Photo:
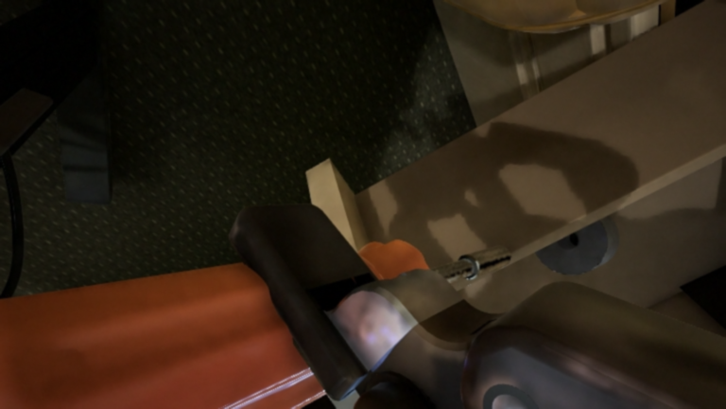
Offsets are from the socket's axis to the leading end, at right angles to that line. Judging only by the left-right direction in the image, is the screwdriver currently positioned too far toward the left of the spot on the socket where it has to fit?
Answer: Yes
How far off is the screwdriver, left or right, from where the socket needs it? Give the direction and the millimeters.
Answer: 1.3 mm left
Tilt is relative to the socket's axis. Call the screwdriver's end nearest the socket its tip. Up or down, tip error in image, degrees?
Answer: Up 2.0°
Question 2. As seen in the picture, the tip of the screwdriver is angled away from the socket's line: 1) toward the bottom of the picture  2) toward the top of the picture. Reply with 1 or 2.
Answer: 2
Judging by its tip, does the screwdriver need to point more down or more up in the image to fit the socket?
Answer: down
